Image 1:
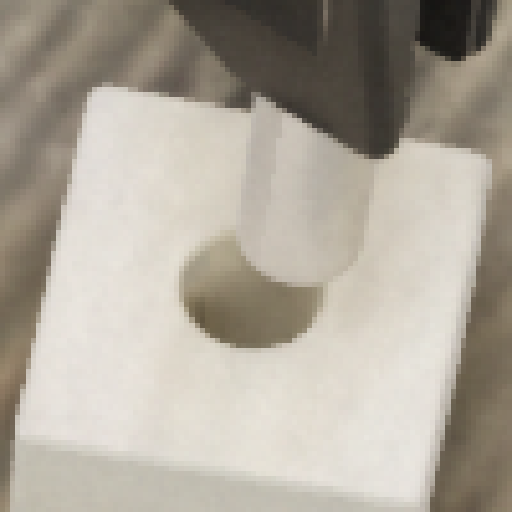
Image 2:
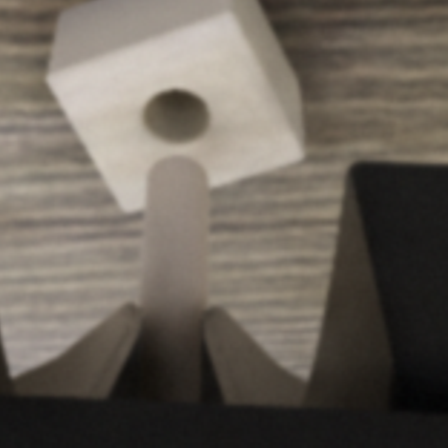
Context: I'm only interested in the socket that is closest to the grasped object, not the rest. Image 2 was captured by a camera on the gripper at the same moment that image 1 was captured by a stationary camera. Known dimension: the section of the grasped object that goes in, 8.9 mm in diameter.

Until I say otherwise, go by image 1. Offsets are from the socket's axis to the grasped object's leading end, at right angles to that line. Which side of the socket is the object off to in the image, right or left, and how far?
Right, 3 mm
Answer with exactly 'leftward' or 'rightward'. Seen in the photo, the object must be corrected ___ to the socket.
leftward
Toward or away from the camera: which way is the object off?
Toward the camera
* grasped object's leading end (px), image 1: [299, 236]
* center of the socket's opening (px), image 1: [252, 285]
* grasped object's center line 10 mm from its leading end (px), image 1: [311, 152]
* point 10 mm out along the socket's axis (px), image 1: [261, 202]
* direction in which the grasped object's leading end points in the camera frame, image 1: [-0.12, 0.55, 0.83]
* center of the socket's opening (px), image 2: [176, 118]
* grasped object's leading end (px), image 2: [177, 177]
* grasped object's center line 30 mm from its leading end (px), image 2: [168, 384]
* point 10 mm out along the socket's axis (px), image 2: [174, 172]
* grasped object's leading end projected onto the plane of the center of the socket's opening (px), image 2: [179, 134]
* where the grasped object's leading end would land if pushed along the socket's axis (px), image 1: [292, 302]
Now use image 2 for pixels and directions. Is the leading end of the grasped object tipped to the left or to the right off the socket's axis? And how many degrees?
0°
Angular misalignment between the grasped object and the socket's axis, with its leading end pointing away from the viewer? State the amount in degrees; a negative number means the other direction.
-1
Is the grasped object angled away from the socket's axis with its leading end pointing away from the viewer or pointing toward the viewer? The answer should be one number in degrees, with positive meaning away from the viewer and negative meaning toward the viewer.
-1
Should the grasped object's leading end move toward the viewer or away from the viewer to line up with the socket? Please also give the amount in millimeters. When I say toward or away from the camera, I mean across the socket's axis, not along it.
toward, 3 mm
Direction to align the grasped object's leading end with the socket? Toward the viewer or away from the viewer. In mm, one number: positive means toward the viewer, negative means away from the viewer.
3
